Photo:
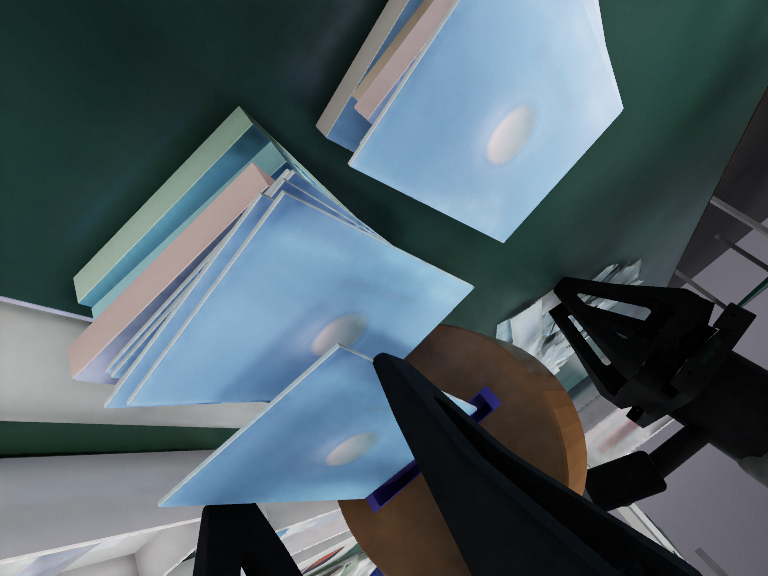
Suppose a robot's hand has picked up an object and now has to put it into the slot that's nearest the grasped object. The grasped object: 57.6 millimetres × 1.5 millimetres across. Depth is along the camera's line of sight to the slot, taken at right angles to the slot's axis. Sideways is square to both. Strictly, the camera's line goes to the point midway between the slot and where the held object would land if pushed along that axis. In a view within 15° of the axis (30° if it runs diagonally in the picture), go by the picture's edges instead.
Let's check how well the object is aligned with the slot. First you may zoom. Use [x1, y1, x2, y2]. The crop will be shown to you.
[190, 176, 590, 576]
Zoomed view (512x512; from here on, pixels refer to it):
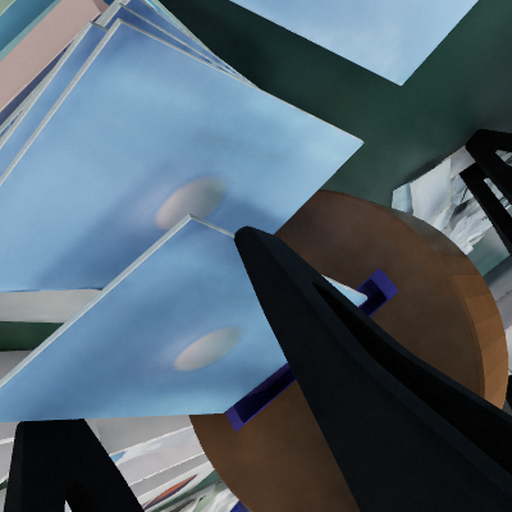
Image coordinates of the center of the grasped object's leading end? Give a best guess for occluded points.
(292, 355)
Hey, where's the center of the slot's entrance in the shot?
(304, 353)
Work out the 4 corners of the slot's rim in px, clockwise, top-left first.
(231, 402), (371, 277), (387, 298), (243, 424)
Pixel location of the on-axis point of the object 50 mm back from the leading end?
(193, 341)
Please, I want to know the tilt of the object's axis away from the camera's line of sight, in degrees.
26 deg
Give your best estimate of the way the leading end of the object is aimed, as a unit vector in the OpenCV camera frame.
[0.51, 0.38, 0.77]
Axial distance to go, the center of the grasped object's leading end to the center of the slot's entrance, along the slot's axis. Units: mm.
6.7 mm
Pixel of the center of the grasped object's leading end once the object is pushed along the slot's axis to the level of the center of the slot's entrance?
(302, 352)
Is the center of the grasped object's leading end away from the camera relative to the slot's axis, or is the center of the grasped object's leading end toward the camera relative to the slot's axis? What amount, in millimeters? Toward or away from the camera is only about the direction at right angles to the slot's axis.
away, 0.6 mm
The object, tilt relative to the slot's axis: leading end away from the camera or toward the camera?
away
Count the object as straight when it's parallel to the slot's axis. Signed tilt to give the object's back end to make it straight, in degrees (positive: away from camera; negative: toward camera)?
+5°
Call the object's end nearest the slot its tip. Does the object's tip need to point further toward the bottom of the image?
No
